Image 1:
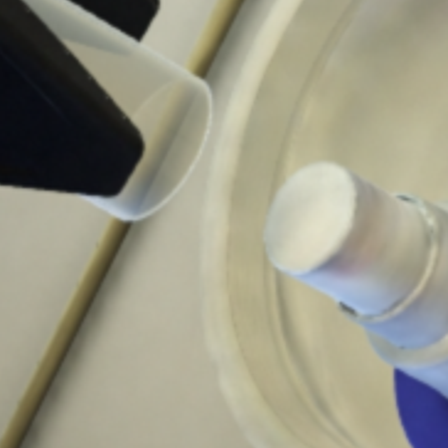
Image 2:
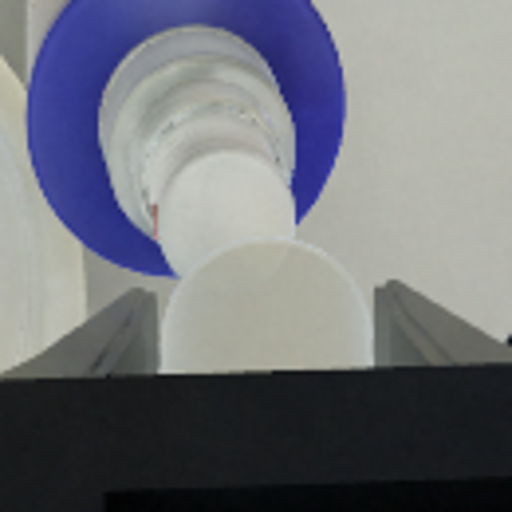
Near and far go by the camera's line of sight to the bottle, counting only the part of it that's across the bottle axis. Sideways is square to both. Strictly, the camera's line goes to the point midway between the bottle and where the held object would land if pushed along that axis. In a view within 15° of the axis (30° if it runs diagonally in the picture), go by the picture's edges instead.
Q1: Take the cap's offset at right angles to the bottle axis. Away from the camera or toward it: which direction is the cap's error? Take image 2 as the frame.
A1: Away from the camera.

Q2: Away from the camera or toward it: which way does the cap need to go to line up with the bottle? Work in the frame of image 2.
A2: toward

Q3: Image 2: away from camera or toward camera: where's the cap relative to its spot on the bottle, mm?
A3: away from camera, 2.1 mm

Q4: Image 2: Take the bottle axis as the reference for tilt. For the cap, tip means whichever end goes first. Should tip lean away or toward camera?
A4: away

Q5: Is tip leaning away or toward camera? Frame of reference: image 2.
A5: toward

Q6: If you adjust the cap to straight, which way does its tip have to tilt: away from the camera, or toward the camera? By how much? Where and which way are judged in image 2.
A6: Away from the camera, 3.8 degrees

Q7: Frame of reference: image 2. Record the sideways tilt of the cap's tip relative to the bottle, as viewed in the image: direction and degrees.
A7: Right, 10.4°

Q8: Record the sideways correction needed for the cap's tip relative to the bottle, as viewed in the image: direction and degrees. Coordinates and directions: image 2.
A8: Left, 10.4°

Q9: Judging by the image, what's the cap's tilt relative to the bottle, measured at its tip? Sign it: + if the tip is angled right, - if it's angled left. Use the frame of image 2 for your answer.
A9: 10.4°
